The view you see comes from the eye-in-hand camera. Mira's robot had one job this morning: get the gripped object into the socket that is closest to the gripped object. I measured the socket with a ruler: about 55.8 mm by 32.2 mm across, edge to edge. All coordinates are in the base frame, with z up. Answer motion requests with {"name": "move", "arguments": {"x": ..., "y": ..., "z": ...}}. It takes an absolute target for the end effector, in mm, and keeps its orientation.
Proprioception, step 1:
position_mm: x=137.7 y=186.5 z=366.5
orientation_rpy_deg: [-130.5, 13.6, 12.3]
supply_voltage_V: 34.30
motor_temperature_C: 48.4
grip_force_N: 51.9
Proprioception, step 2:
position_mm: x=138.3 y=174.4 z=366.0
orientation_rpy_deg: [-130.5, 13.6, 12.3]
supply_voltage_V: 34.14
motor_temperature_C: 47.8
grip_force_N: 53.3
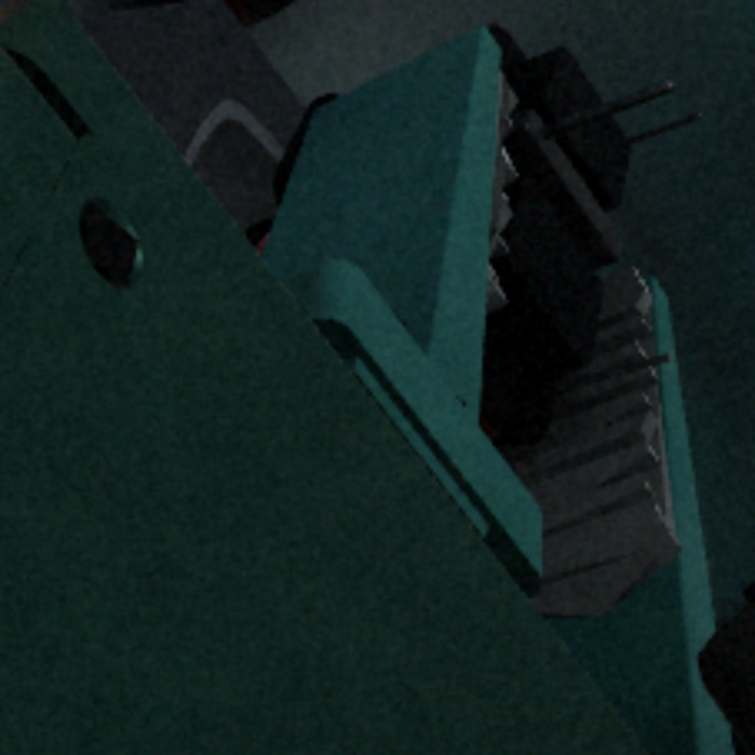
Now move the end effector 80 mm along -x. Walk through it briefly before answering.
Now at x=138.3 y=174.4 z=366.0
Move by x=-80.0 y=0.0 z=0.0
x: 138.3 - 80.0 = 58.3
y: 174.4 + 0.0 = 174.4
z: 366.0 + 0.0 = 366.0
Answer: {"name": "move", "arguments": {"x": 58.3, "y": 174.4, "z": 366.0}}
